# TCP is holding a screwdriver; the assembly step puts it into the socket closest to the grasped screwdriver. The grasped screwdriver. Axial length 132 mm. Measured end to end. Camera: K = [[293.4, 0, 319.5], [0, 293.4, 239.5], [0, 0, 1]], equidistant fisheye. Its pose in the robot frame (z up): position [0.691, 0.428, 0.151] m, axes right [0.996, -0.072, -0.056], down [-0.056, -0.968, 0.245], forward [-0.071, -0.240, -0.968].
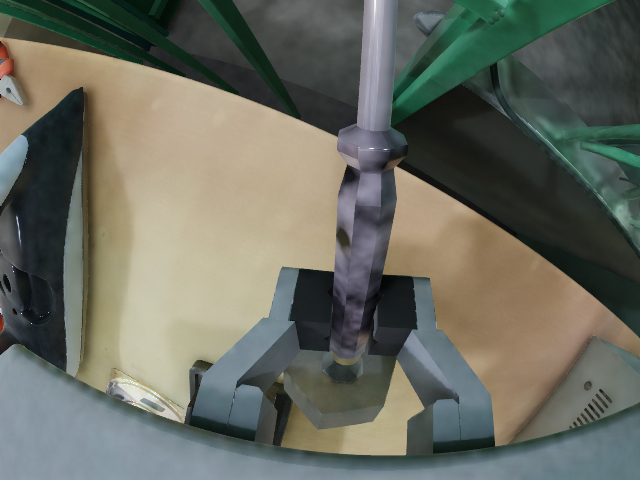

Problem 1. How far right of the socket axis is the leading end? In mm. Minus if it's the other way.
0.0
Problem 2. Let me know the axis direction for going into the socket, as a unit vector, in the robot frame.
[-0.17, -0.92, -0.36]
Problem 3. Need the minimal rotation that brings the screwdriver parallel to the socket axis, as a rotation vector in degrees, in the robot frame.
[-4, 2, -4]
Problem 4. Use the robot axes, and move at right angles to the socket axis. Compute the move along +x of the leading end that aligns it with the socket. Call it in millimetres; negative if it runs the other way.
0.2
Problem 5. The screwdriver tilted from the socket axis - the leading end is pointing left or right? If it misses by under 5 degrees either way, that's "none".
none
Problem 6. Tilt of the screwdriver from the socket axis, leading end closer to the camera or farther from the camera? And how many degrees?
farther, 4.7 degrees
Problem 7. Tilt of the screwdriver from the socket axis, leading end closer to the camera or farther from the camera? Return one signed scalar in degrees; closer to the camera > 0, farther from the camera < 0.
-4.7
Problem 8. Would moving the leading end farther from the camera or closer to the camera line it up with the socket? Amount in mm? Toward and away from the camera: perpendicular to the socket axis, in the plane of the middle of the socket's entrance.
farther, 0.7 mm
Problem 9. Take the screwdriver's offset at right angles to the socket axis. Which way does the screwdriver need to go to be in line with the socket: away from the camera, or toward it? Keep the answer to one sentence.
It needs to go away from the camera.
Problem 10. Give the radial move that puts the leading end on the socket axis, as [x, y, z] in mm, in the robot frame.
[0.2, 0.2, -0.6]
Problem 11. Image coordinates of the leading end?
(346, 353)
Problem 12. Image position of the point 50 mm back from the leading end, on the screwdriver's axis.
(362, 239)
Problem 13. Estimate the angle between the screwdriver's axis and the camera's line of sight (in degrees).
29.0 degrees
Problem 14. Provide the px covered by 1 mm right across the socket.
2.7
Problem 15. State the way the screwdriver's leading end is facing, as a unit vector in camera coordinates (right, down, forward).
[0.00, 0.78, 0.63]
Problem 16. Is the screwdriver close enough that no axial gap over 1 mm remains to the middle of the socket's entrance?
no
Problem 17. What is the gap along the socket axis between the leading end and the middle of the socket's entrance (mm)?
8.7 mm
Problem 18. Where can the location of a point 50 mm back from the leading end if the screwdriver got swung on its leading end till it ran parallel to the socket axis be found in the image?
(377, 231)
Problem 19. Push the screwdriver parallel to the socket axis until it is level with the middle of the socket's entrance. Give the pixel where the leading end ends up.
(342, 366)
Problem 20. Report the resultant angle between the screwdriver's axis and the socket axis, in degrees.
5.7 degrees
